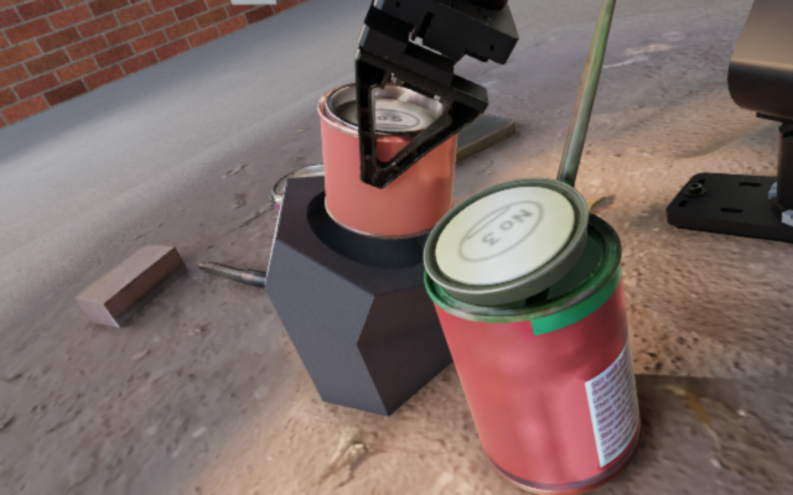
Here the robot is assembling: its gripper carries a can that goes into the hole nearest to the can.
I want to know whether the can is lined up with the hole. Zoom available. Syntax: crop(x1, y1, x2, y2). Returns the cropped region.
crop(280, 40, 570, 330)
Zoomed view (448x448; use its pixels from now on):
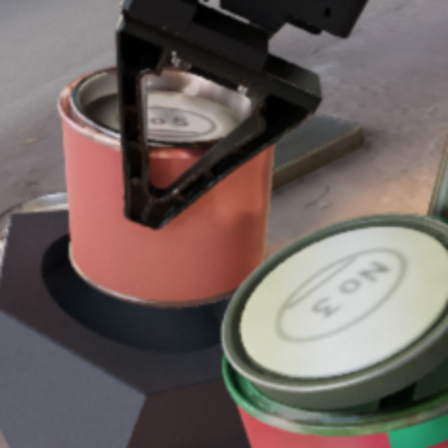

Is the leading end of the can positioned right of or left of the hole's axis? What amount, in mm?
Right, 5.5 mm

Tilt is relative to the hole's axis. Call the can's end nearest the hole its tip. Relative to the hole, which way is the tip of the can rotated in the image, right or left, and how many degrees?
Right, 15 degrees

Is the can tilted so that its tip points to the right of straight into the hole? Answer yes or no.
yes

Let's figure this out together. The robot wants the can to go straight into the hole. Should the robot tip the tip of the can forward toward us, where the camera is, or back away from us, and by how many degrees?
Forward toward us, 3 degrees.

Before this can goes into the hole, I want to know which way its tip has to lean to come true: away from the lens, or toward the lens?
Toward the lens

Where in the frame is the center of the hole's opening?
[142, 285]

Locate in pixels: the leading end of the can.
[168, 250]

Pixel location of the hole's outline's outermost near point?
[121, 344]

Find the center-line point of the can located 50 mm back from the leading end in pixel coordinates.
[171, 138]

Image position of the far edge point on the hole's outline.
[159, 236]

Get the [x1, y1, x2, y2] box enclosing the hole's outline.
[41, 227, 238, 352]

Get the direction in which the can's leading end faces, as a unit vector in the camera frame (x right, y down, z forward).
[-0.03, 0.80, 0.60]

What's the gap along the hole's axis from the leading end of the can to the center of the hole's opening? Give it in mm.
19.7 mm

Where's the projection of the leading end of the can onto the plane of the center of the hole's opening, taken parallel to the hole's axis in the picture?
[155, 288]

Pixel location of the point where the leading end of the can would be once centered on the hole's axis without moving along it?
[155, 247]

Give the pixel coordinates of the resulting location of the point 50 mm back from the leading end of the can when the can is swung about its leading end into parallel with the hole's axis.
[206, 143]
